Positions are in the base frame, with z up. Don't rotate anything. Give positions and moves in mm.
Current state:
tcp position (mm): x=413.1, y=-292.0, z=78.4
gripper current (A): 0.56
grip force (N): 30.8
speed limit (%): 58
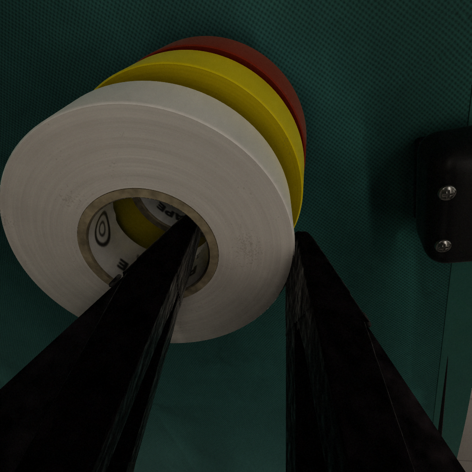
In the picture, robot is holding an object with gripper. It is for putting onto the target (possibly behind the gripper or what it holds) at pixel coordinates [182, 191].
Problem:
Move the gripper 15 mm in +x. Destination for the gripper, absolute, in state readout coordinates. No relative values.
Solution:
x=428.1, y=-292.0, z=78.4
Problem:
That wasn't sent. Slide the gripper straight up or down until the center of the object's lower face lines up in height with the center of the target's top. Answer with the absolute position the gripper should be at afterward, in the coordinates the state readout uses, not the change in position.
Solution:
x=413.1, y=-292.0, z=68.5
